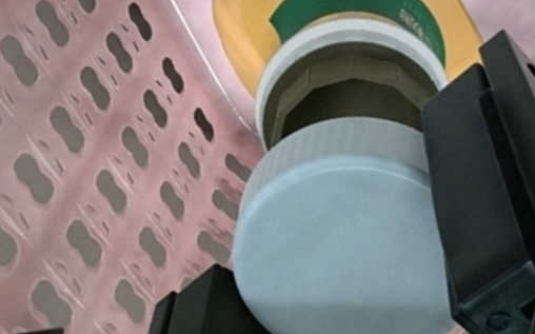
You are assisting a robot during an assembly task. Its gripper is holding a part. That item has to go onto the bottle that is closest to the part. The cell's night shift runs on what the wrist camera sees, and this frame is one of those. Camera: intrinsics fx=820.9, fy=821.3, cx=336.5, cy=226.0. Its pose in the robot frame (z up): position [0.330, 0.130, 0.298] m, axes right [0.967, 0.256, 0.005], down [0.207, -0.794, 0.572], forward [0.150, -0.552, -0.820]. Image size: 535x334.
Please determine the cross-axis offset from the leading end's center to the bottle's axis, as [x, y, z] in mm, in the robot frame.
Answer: [1.1, -3.8, 0.0]
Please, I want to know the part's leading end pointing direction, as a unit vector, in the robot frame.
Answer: [0.08, -0.04, -1.00]
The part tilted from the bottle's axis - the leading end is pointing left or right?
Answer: Right
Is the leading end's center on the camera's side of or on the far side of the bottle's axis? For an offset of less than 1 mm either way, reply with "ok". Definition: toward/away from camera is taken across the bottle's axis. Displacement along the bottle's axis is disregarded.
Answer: Camera's side
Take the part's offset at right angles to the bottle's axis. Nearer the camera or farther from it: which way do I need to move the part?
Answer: Farther from it.
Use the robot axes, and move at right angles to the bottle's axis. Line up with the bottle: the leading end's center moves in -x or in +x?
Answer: +x
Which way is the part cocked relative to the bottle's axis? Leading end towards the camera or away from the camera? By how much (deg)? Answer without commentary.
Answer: Away, 3.8 deg
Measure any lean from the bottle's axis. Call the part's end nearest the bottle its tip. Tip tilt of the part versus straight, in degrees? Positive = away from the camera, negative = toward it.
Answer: +3.8°
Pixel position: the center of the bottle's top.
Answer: (355, 149)
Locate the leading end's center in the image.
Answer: (359, 226)
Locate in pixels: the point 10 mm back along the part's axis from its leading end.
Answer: (356, 260)
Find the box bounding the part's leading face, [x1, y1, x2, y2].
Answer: [240, 115, 479, 321]
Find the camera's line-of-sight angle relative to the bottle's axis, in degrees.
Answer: 29.6 deg
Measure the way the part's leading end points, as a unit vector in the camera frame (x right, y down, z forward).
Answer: [0.06, -0.52, 0.85]
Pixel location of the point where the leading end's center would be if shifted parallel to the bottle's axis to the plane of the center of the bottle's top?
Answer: (354, 131)
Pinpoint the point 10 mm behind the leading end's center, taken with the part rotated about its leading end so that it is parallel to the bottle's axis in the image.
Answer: (360, 263)
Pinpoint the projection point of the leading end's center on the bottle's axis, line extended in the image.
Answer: (359, 245)
